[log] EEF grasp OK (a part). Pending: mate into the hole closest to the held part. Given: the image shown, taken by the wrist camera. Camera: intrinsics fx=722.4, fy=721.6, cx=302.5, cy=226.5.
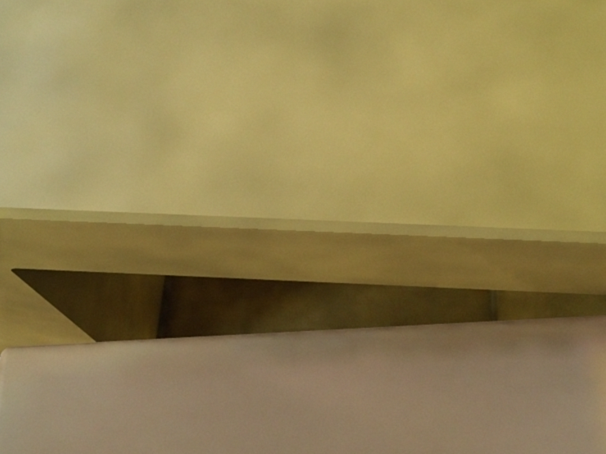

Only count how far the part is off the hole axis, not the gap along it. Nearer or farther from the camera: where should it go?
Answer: farther

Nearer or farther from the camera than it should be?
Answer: nearer

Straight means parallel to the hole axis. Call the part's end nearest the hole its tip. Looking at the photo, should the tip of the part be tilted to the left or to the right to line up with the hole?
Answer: To the right.

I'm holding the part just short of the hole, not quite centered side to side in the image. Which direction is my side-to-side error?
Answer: Leftward.
